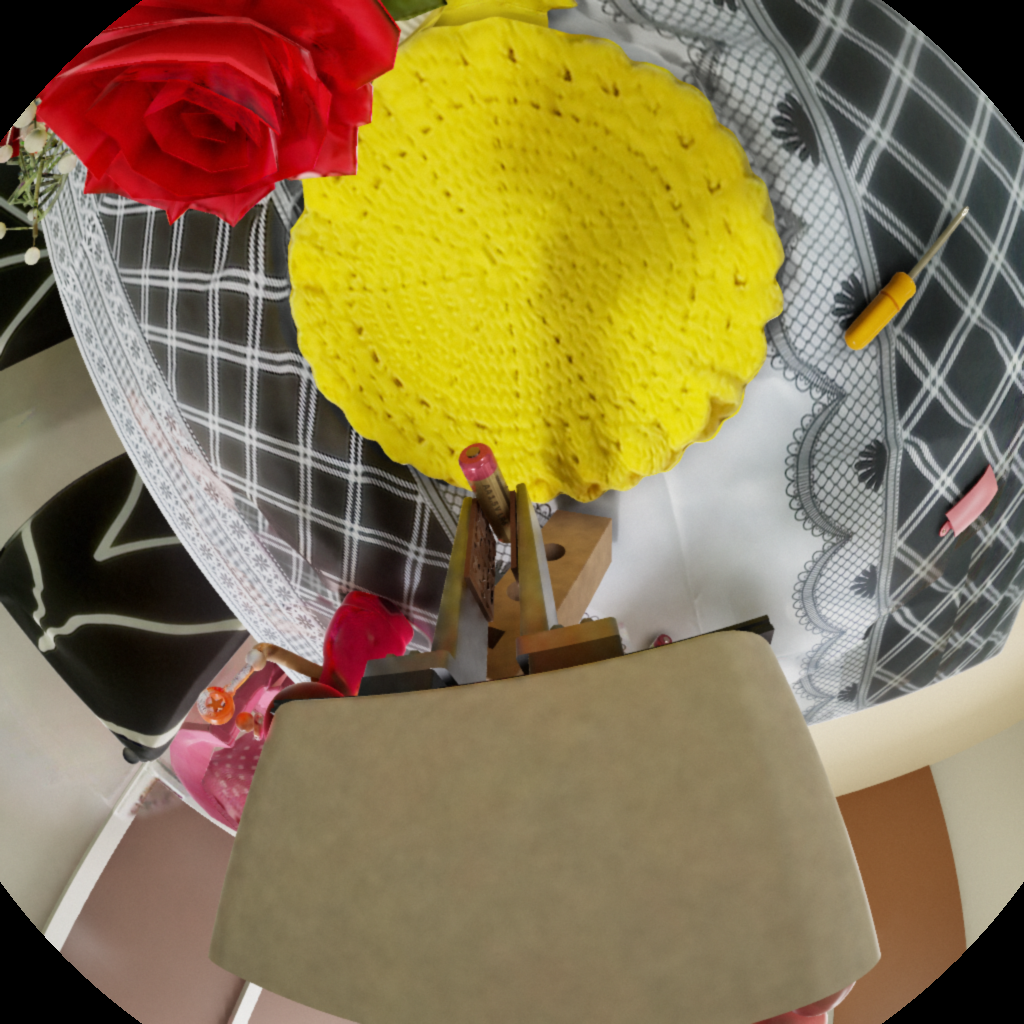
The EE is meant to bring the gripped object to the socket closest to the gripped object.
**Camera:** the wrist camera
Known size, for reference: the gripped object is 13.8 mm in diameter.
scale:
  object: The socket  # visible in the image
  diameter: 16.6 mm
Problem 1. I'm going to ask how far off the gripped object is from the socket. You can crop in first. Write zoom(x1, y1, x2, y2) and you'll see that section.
zoom(400, 410, 620, 630)
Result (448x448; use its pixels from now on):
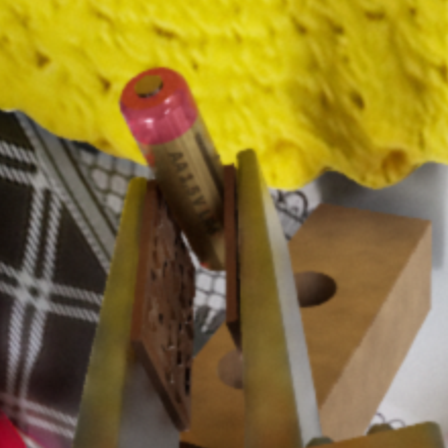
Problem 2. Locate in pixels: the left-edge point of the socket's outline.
x=216, y=371
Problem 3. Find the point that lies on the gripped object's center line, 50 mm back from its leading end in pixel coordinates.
x=148, y=84
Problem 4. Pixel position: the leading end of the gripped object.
x=226, y=248
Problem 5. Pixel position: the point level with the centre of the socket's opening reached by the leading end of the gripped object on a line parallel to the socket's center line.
x=243, y=369
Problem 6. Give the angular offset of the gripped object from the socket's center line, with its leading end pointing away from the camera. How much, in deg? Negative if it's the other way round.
17
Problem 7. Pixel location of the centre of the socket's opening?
x=249, y=366
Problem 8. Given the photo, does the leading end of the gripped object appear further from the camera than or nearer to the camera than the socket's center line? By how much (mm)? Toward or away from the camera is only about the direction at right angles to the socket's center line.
Nearer, 0.6 mm
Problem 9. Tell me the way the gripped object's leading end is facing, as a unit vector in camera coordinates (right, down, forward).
[0.29, 0.64, 0.71]
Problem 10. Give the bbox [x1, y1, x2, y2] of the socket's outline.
[216, 345, 283, 389]
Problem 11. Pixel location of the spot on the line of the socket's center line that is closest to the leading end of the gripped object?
x=233, y=246
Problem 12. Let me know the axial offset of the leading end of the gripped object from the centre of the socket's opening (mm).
35.6 mm
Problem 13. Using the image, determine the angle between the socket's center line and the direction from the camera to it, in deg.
50°
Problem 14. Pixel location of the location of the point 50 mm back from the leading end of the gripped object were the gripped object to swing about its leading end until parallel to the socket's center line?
x=196, y=36
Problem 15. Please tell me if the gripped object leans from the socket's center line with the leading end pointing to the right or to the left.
Right
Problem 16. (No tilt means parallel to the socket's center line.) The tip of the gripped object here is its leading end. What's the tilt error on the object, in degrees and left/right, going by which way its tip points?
11° right
